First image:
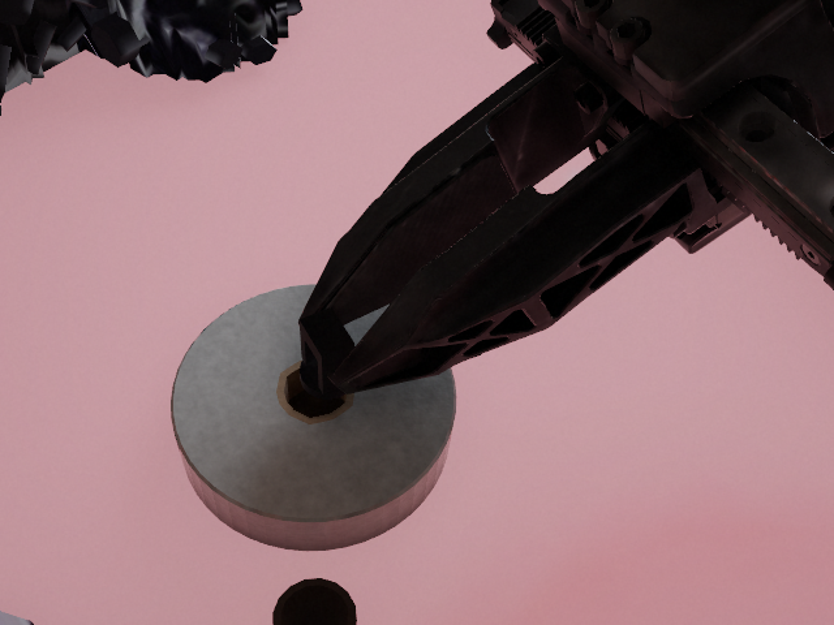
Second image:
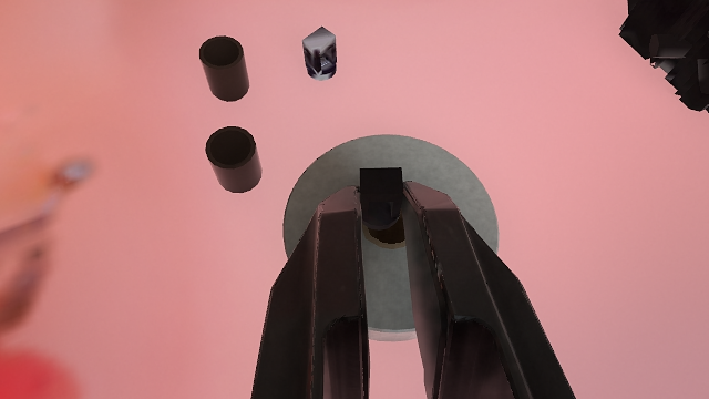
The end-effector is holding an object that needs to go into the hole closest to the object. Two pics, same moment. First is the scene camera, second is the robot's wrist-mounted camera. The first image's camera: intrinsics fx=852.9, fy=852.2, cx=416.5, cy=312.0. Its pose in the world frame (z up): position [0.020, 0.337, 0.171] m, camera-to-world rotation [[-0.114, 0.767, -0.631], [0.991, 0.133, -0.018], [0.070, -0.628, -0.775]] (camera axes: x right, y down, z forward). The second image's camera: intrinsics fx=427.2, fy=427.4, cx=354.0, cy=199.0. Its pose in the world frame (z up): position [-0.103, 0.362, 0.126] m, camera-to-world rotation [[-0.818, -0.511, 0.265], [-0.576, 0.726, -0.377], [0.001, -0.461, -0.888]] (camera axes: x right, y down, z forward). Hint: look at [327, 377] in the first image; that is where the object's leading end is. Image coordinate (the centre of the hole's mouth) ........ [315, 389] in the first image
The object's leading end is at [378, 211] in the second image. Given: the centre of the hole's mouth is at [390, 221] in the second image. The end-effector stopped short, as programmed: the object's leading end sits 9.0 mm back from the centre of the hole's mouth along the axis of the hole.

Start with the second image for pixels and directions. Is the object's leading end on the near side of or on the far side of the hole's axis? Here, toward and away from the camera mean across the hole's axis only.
Near side
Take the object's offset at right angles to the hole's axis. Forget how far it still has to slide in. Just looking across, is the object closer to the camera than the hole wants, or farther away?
closer
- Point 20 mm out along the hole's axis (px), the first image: [313, 333]
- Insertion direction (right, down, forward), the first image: [-0.07, 0.63, 0.78]
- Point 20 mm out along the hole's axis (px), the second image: [396, 187]
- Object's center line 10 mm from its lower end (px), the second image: [380, 193]
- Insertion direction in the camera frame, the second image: [0.00, 0.46, 0.89]
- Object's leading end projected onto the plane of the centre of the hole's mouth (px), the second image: [376, 224]
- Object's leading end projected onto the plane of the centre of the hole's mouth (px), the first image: [328, 401]
